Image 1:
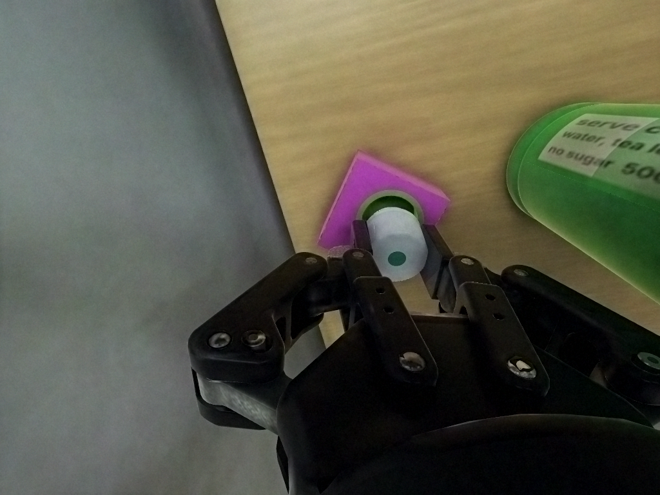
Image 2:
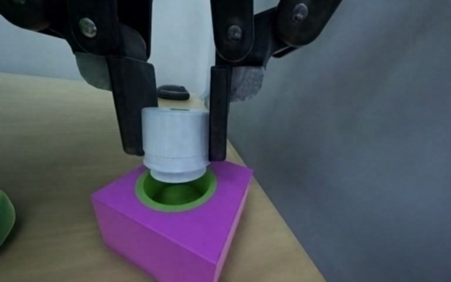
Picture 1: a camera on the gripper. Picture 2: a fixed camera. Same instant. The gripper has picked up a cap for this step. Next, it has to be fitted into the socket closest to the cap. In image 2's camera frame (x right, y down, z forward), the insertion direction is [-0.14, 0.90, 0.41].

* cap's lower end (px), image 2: [179, 169]
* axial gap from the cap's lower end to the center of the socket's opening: 6 mm
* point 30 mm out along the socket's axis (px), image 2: [180, 122]
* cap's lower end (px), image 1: [390, 227]
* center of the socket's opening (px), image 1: [389, 223]
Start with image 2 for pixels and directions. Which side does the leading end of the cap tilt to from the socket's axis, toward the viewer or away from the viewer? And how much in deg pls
11° toward
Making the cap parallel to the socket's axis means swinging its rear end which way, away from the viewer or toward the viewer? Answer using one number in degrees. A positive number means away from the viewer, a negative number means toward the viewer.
-11
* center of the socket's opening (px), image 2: [179, 179]
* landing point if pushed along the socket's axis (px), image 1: [389, 224]
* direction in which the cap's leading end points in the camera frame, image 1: [0.04, -0.57, 0.82]
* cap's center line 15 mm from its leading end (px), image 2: [179, 139]
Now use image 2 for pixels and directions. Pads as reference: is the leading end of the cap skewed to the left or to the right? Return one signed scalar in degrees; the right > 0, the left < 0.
-1
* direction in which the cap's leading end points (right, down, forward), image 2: [-0.07, 0.97, 0.24]
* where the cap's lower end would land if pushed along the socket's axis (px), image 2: [179, 178]
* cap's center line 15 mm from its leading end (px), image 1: [393, 242]
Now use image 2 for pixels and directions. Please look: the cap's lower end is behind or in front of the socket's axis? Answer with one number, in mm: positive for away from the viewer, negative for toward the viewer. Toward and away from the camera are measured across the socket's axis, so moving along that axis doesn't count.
1
